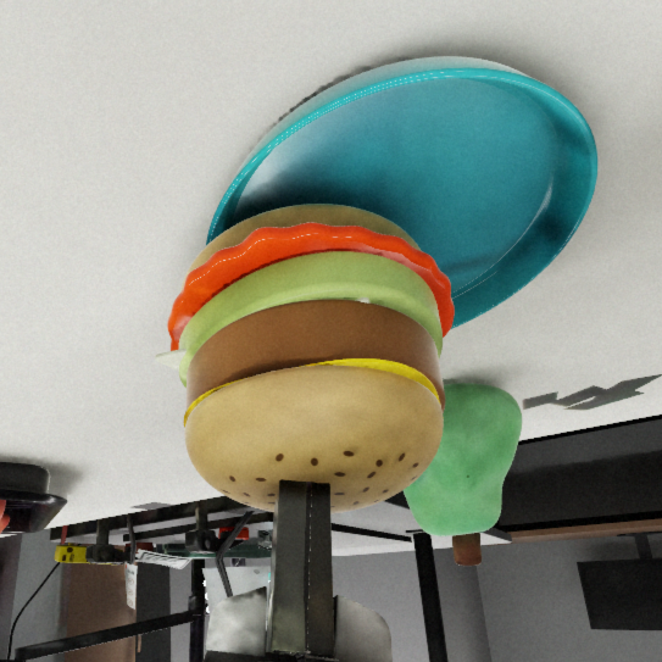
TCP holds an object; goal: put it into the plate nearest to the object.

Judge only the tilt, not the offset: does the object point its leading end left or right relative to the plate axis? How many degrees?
0°
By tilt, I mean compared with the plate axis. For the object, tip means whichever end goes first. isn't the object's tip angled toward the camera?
no
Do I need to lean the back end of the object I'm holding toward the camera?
No.
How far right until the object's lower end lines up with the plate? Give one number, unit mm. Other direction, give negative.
24.4
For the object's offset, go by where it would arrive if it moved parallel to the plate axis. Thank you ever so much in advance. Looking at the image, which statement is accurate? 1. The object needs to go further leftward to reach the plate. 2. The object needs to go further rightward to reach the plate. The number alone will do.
2
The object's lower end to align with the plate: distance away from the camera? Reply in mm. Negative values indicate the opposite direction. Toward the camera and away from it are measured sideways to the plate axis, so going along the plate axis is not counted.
-2.3
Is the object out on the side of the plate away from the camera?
Yes
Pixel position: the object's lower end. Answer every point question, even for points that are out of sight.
(298, 301)
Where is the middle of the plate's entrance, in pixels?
(381, 266)
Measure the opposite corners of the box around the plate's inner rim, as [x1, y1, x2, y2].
[210, 79, 590, 351]
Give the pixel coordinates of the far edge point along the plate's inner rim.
(378, 349)
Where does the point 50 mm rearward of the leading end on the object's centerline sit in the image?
(310, 460)
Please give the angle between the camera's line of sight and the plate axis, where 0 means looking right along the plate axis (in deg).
54°
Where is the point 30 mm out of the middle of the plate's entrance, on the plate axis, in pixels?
(394, 363)
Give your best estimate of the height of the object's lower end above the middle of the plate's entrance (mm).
4.5 mm
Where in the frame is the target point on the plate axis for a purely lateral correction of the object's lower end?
(383, 280)
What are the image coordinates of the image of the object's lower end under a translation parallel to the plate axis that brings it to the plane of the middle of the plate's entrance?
(297, 288)
